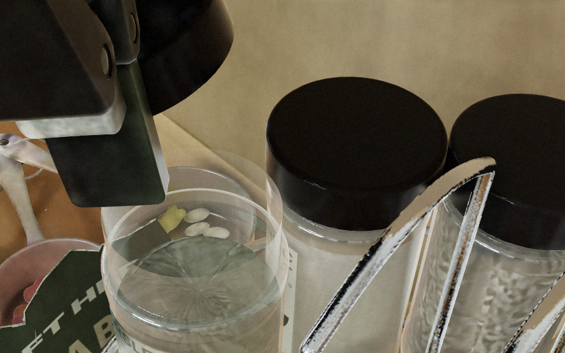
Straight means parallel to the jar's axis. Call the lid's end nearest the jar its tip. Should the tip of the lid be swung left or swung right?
It should be swung left.
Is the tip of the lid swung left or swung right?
It's swung right.
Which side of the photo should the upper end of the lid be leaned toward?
The right.
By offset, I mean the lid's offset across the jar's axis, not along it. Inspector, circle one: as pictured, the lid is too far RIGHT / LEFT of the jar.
Left
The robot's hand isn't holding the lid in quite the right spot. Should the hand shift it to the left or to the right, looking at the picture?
It should shift it to the right.
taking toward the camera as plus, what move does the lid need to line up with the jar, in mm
+28.5 mm
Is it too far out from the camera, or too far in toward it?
Too far out from the camera, 28.5 mm.
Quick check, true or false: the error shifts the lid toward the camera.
False
